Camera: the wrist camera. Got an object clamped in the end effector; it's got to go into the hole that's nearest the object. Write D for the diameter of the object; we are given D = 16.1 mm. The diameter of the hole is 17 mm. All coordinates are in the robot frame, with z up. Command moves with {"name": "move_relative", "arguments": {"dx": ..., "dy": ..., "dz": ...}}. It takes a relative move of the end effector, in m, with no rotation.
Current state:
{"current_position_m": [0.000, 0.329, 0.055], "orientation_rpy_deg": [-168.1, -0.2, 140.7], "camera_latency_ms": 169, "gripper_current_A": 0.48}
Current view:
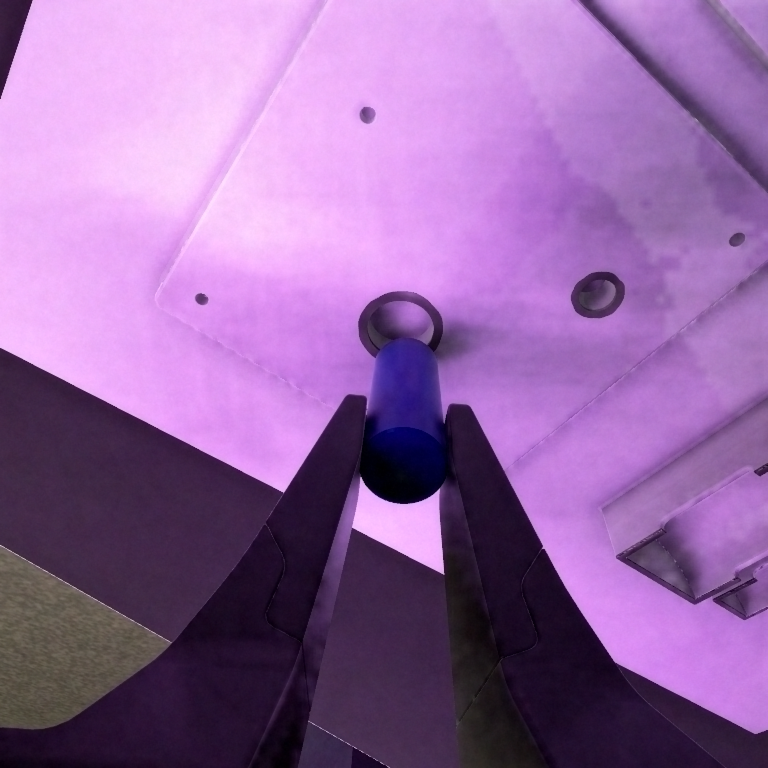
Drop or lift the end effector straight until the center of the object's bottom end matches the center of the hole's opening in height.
{"name": "move_relative", "arguments": {"dx": 0.000, "dy": 0.000, "dz": -0.008}}
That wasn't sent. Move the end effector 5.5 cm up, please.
{"name": "move_relative", "arguments": {"dx": 0.000, "dy": 0.000, "dz": 0.055}}
